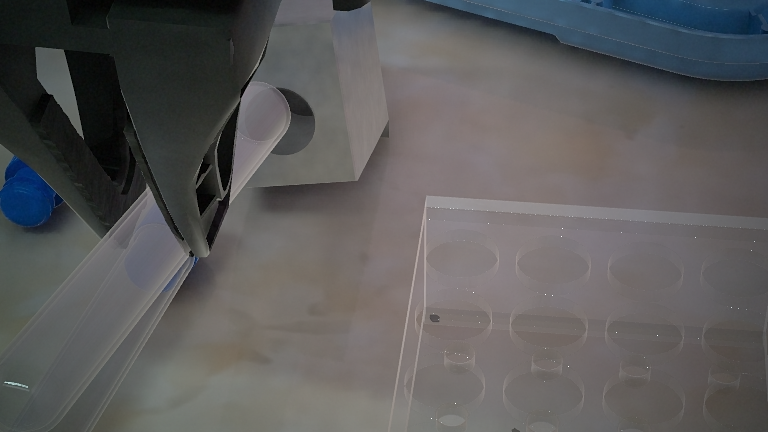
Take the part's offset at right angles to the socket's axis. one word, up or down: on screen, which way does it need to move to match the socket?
down

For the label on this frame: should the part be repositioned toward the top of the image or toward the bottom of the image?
Bottom

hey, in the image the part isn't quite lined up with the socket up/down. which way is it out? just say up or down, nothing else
up

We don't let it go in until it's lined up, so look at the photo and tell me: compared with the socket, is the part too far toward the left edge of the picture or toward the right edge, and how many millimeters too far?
Toward the left edge, 3.0 mm

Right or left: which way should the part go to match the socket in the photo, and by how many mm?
Right, 3.0 mm

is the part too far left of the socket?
yes

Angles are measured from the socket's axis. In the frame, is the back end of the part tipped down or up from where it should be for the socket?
up

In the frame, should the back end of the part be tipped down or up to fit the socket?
down
